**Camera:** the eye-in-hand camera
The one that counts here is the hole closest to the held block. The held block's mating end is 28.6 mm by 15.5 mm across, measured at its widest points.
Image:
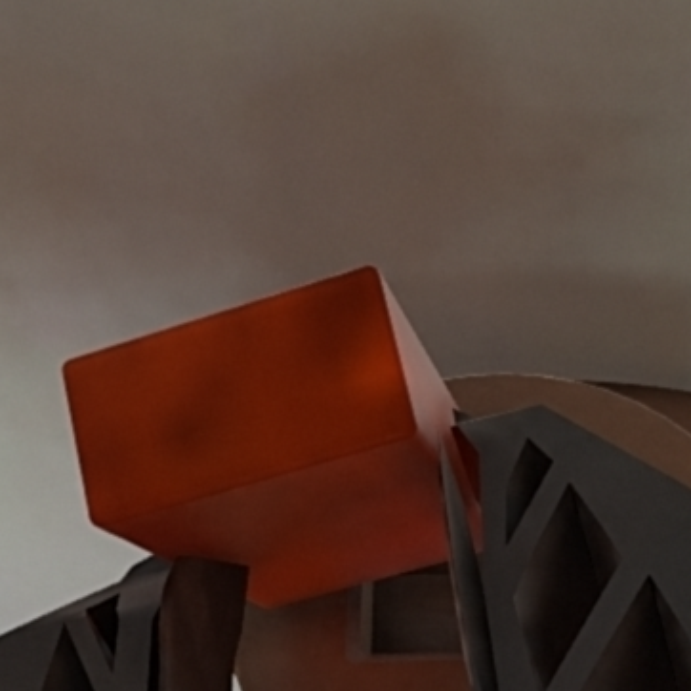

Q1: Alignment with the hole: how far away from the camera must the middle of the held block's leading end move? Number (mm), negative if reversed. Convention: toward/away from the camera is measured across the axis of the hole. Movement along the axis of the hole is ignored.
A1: -7.6

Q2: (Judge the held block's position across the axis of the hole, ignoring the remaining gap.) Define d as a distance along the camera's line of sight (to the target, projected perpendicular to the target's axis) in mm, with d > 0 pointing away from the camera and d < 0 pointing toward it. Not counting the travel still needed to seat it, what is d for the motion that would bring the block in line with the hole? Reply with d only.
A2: -7.6

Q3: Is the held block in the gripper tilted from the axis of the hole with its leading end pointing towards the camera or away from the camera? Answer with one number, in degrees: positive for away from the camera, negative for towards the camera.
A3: +20

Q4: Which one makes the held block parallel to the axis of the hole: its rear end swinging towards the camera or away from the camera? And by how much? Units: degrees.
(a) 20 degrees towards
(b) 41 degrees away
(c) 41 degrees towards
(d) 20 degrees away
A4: d

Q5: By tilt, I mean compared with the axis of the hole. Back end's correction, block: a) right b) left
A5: a

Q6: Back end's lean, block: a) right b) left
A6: b

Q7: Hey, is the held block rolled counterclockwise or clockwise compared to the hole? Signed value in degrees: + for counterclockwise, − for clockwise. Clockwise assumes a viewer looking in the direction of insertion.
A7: +12

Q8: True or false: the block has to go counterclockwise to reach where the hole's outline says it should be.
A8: False.

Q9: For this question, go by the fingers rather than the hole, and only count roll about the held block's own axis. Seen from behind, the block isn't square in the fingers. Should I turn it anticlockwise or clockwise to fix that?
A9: clockwise

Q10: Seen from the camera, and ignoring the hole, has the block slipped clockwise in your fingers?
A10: No
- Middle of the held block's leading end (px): (367, 518)
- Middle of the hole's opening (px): (492, 588)
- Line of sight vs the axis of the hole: 29 degrees
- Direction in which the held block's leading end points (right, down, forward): [0.33, 0.20, 0.92]
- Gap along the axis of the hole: 6.5 mm
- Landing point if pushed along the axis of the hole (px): (373, 546)
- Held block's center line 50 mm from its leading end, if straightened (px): (314, 234)
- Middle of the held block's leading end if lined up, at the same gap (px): (490, 560)
